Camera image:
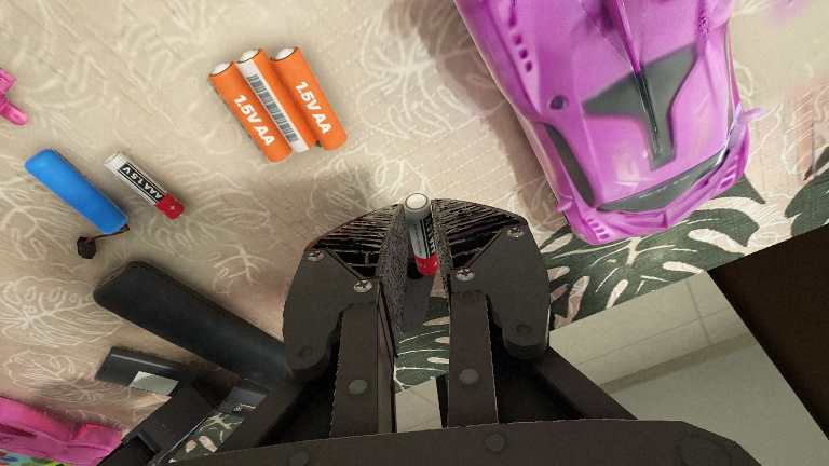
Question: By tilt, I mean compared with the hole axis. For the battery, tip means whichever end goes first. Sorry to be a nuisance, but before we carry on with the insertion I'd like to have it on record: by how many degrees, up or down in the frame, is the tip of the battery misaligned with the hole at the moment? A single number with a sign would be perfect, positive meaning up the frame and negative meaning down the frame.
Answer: -28°
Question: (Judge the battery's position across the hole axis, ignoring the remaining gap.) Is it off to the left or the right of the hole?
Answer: right
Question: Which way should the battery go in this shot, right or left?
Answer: It should go left.
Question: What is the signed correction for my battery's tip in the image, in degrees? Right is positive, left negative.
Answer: -10°
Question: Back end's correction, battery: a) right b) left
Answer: a
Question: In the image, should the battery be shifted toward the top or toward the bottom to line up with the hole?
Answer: Toward the top
